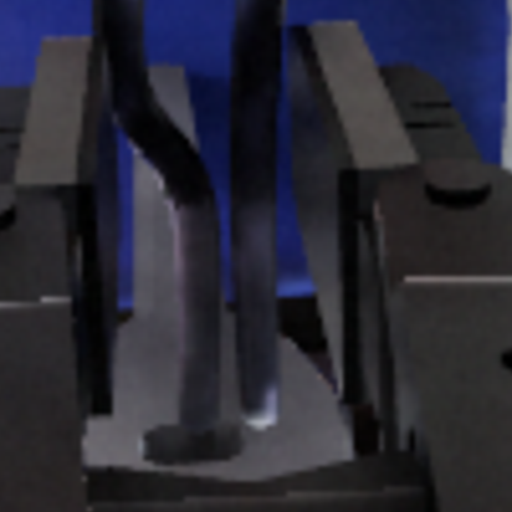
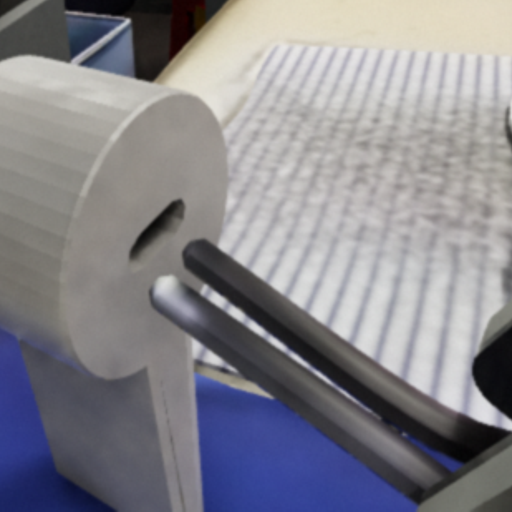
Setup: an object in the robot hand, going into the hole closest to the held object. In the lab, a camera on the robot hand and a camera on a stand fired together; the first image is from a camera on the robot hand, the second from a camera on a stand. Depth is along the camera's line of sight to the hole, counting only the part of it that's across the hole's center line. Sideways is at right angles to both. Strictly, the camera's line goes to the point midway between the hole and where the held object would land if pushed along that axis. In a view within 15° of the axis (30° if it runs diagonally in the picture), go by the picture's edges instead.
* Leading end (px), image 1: [228, 425]
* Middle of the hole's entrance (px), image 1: [192, 443]
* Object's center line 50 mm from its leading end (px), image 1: [230, 59]
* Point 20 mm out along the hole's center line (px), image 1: [190, 361]
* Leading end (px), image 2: [170, 264]
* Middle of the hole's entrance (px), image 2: [157, 234]
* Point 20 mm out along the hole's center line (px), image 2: [306, 289]
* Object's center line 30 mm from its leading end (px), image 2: [404, 441]
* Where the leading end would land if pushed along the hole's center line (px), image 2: [138, 252]
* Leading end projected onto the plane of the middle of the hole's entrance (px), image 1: [228, 443]
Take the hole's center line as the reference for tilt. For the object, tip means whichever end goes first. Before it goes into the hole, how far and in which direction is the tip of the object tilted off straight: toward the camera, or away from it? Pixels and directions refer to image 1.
20° toward the camera
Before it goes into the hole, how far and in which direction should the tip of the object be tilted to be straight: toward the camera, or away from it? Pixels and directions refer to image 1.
20° away from the camera
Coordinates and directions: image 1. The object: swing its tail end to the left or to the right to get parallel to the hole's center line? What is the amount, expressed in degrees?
0°
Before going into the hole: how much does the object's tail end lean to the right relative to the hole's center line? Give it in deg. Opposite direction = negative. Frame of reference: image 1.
0
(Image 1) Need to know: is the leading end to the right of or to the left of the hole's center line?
Right
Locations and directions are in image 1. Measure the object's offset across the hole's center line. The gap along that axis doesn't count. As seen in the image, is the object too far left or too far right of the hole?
Too far right
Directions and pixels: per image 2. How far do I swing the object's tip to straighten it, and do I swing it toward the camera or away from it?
14°, away from the camera
